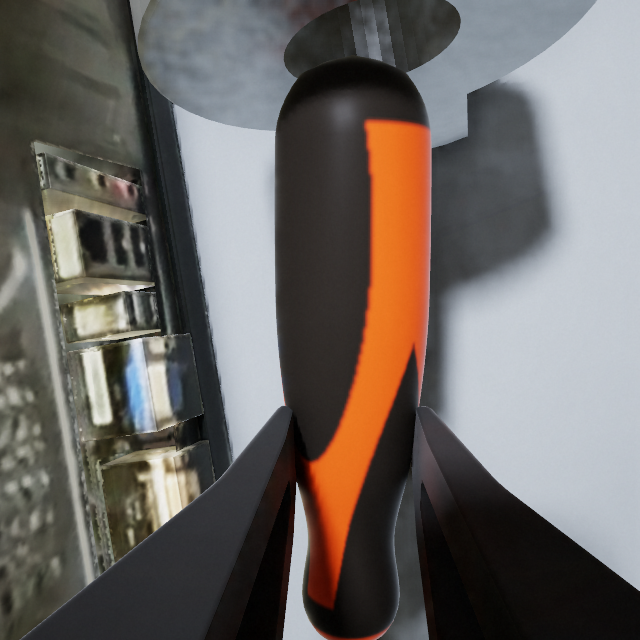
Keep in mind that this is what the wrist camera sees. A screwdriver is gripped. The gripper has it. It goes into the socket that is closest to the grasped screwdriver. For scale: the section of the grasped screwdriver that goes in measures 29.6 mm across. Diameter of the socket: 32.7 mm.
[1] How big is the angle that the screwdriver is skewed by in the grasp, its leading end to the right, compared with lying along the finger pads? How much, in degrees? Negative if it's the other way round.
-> 0

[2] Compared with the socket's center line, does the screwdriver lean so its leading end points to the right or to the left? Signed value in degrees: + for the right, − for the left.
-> 10

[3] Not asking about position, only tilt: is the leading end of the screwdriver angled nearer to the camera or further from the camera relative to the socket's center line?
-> nearer

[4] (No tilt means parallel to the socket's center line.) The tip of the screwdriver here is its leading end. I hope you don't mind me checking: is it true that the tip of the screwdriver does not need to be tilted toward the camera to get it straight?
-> Yes
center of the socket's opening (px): [371, 46]
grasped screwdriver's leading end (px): [352, 55]
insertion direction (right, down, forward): [-0.16, -0.99, 0.02]
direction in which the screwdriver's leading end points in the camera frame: [-0.01, -0.99, -0.17]

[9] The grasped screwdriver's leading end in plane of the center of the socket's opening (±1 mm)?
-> yes
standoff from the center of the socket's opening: 1 mm
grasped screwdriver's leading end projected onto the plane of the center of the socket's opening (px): [352, 50]
